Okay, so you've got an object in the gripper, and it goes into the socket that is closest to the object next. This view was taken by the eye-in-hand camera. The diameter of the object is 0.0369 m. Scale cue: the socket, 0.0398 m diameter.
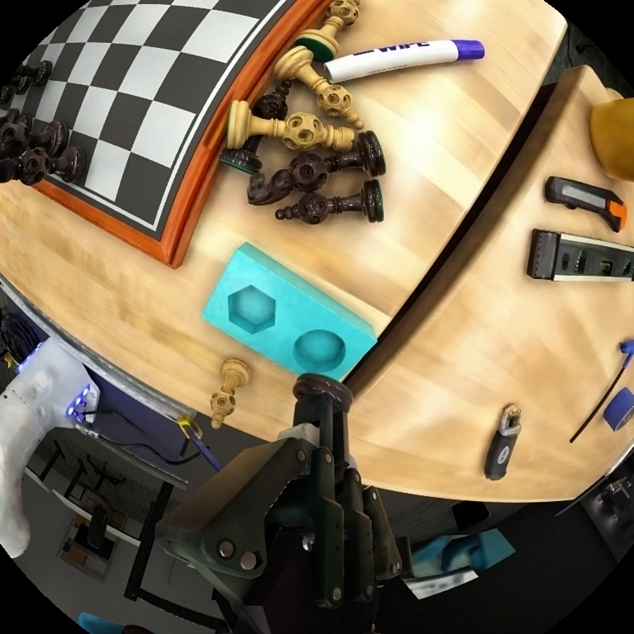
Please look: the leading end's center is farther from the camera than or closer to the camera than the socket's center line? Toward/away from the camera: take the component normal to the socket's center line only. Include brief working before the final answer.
Leading end at (325, 388), socket at (319, 352)
Gap along the axis ≈ 42.7 mm
Pushed straight in, it lands at (325, 348)
Its miss has a component of 3.4 px closer to the camera
Scale that way ≈ 1.11 px/mm
Offset = 3.4 / 1.11 = 3.1 mm
So: closer
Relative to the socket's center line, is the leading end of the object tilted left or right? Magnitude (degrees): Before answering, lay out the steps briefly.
Leading end at (325, 388)
10 mm back along its center line: (319, 402)
If it were straight, that would be at (325, 400)
The difference has a component of 6.4 px left
At about 1.71 px/mm, that's 6.4 / 1.71 = 3.7 mm
Its tail end leans asin(3.7 / 10) = 22° that way, so its leading end points right
So: right, 22°
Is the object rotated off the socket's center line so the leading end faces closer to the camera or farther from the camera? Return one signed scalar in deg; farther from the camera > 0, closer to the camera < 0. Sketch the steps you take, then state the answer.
Leading end at (325, 388)
10 mm back along its center line: (319, 402)
If it were straight, that would be at (325, 400)
The difference has a component of 4.1 px farther from the camera
At about 1.18 px/mm, that's 4.1 / 1.18 = 3.5 mm
Its tail end leans asin(3.5 / 10) = 20° that way, so its leading end points closer to the camera
So: -20
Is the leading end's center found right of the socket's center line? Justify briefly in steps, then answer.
Leading end at (325, 388), socket at (319, 352)
Gap along the axis ≈ 42.7 mm
Pushed straight in, it lands at (325, 348)
Its miss has a component of 6.0 px right
Scale that way ≈ 1.35 px/mm
Offset = 6.0 / 1.35 = 4.4 mm
So: yes
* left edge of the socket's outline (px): (292, 351)
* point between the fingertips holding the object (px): (320, 405)
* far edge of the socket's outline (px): (319, 373)
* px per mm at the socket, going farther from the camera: 1.1
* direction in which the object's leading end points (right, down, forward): [0.39, -0.70, 0.59]
